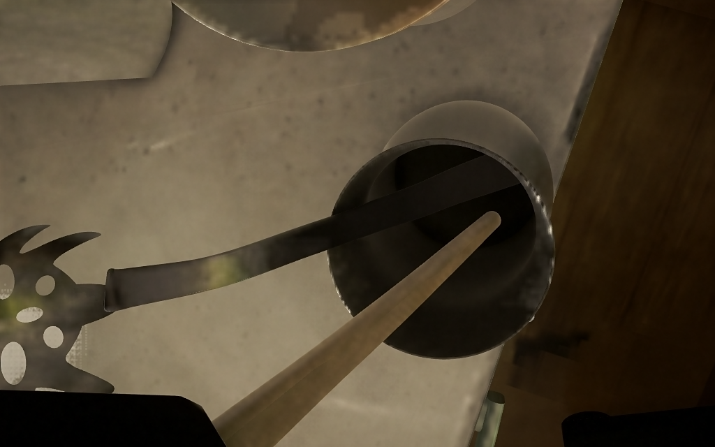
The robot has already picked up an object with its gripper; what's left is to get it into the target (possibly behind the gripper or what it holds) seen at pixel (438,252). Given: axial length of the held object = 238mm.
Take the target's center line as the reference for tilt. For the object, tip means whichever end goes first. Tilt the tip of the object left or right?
Left

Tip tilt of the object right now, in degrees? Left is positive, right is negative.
-6°

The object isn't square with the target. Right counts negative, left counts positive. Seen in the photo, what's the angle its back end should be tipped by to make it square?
-6°

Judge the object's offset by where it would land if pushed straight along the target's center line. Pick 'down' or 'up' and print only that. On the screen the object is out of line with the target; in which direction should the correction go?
down

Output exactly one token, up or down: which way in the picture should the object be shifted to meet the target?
down

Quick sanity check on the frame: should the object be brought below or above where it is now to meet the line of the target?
Below

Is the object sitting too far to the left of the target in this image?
No

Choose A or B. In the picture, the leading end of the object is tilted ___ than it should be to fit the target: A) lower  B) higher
A

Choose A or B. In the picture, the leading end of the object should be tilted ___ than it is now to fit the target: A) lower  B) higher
B

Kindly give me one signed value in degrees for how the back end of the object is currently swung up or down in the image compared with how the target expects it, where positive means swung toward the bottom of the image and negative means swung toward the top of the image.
-6°
